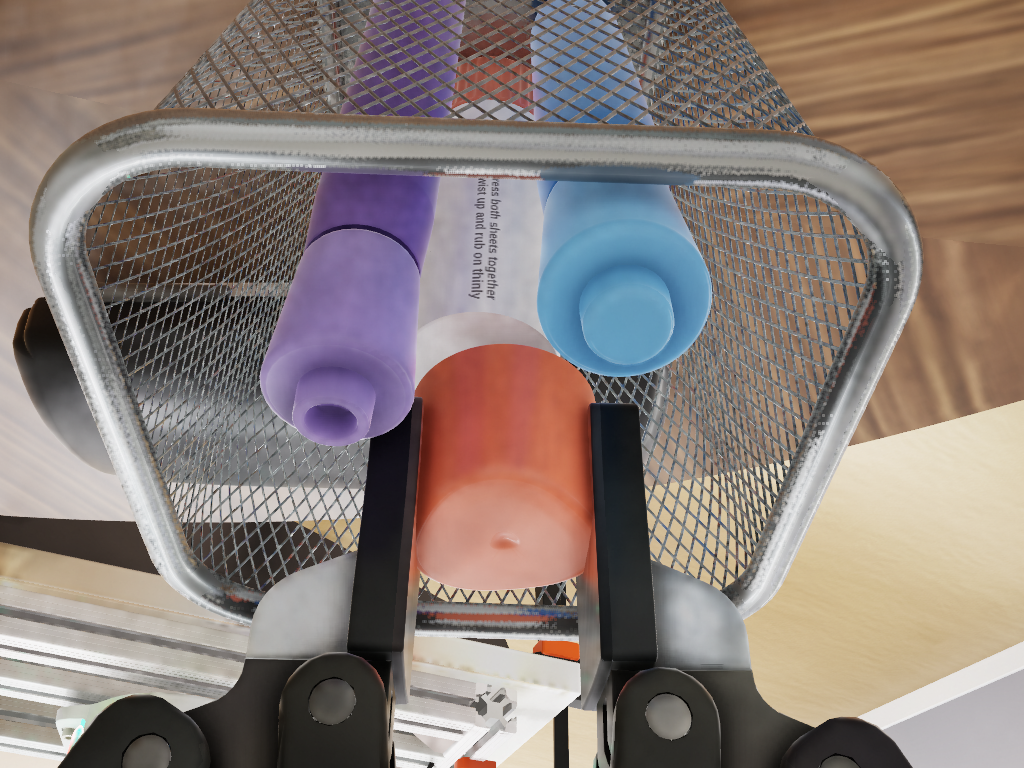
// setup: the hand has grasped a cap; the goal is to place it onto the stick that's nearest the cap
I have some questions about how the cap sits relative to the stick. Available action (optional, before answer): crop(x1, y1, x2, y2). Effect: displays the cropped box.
crop(280, 220, 710, 650)
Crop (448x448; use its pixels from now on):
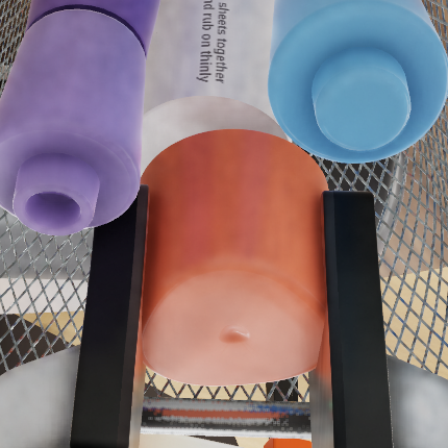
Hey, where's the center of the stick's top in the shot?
(207, 158)
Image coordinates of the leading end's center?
(232, 199)
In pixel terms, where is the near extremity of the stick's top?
(209, 95)
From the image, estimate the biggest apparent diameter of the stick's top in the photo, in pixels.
170 px
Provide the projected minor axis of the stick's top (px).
118 px
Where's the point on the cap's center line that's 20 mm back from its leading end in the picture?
(233, 307)
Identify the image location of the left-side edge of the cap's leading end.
(136, 197)
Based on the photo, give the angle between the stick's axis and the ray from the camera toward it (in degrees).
46 deg
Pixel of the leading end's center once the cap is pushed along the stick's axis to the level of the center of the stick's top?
(234, 146)
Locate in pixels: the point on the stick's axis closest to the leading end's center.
(204, 210)
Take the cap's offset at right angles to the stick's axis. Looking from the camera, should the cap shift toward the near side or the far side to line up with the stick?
Far side
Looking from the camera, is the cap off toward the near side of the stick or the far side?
Near side
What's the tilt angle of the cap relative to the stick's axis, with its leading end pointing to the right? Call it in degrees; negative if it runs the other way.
-1
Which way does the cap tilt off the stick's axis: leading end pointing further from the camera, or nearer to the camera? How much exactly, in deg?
further, 2 deg
